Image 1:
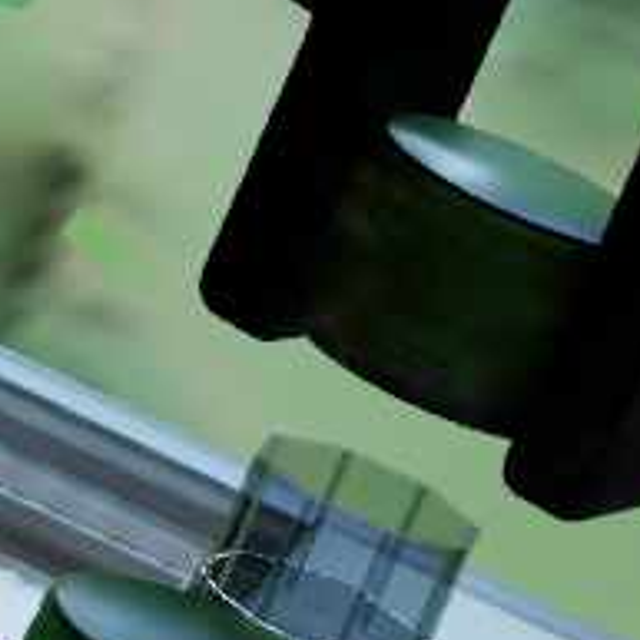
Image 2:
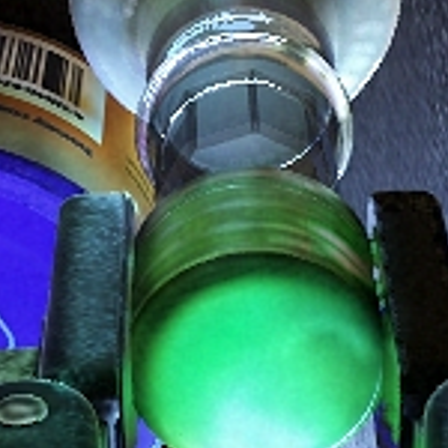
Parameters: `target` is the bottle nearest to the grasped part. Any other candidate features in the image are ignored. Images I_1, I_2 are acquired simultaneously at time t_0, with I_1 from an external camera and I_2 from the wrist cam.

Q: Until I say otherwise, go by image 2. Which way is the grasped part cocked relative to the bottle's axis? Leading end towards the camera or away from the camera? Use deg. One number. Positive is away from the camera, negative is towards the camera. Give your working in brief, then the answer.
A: Leading end at [251, 274]
10 mm back along its center line: [253, 325]
If it were straight, that would be at [254, 325]
The difference has a component of 0.1 px away from the camera
At about 8.62 px/mm, that's 0.1 / 8.62 = 0.0 mm
Its tail end leans asin(0.0 / 10) = 0° that way
Answer: 0
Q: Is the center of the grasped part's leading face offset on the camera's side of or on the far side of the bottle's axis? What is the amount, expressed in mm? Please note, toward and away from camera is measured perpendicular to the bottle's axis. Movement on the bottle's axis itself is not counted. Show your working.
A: Image 2: leading end at [251, 274], bottle at [249, 206]
Image 1: leading end at [433, 371], bottle at [369, 491]
Let g be the gap along the axis, d the offset away from image 2's camera, and s the offset to the right in image 2
s ≈ -0.2 mm
In image 2 it looks 7.0 mm out along the axis: 0.47 g + 0.88 d = 7.0
In image 1 it looks 11.1 mm out along the axis: 0.96 g + 0.26 d + 0.09 s = 11.1
Solving: g = 11.0 mm, d = 2.1 mm
Answer: Far side, 2.1 mm
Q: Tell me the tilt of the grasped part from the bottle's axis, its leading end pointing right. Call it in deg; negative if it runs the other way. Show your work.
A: Leading end at [251, 274]
10 mm back along its center line: [253, 325]
If it were straight, that would be at [254, 325]
The difference has a component of 1.0 px left
At about 10.13 px/mm, that's 1.0 / 10.13 = 0.1 mm
Its tail end leans asin(0.1 / 10) = 1° that way, so its leading end points right
Answer: 1
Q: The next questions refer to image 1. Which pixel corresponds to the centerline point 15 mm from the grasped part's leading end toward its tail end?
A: [506, 209]
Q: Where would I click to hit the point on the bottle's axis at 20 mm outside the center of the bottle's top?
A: [464, 275]
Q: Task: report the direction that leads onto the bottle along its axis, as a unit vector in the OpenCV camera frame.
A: [-0.38, 0.88, 0.27]
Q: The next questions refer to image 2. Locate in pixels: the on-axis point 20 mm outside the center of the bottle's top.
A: [255, 302]
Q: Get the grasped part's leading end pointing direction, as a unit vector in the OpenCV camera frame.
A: [0.00, -0.46, 0.89]
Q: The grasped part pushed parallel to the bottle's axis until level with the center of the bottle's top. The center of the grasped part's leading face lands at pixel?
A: [248, 223]
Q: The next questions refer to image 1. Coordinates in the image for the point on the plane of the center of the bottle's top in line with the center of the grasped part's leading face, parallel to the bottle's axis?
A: [381, 490]
